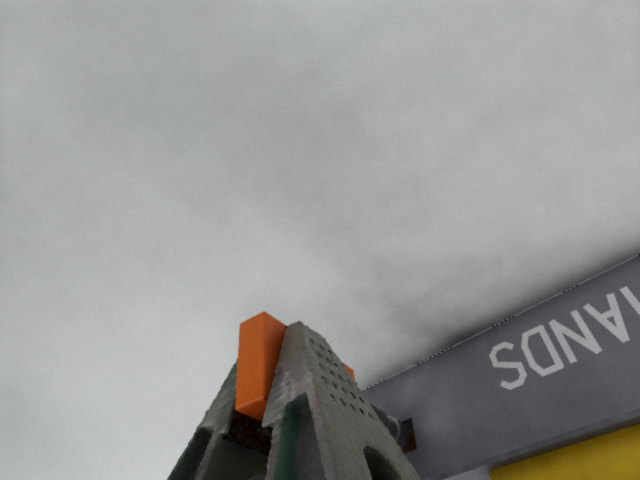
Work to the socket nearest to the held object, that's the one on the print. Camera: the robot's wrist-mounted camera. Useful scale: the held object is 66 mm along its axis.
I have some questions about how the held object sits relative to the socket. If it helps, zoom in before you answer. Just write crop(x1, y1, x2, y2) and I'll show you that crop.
crop(370, 380, 470, 480)
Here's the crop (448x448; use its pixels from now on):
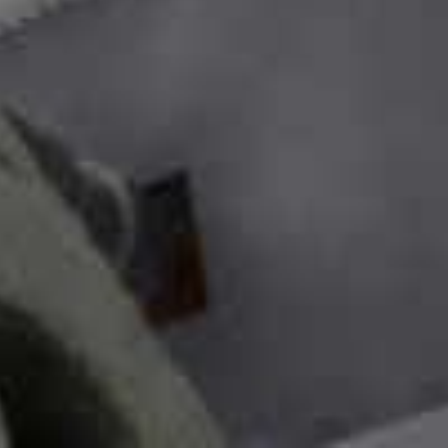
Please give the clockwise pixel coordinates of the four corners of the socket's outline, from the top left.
(79, 214), (187, 168), (210, 308), (96, 352)
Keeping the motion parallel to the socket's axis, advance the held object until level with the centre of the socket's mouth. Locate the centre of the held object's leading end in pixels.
(145, 262)
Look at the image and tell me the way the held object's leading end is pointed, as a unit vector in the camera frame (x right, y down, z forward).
[0.57, 0.54, 0.62]
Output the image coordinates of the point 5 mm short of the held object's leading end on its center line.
(88, 231)
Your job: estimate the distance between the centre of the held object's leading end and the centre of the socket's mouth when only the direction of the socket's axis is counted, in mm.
2 mm
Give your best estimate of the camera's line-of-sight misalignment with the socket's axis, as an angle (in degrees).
41°
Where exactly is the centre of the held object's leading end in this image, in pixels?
(123, 250)
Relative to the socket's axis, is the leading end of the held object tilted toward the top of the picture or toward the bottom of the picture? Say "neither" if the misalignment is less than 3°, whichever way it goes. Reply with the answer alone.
neither
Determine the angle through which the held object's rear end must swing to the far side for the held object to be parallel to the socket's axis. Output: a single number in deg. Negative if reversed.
13
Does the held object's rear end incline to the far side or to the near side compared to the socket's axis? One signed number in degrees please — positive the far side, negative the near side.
-13
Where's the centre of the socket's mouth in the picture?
(142, 259)
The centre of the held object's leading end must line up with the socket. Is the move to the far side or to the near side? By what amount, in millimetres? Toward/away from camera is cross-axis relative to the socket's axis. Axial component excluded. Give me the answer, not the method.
0 mm
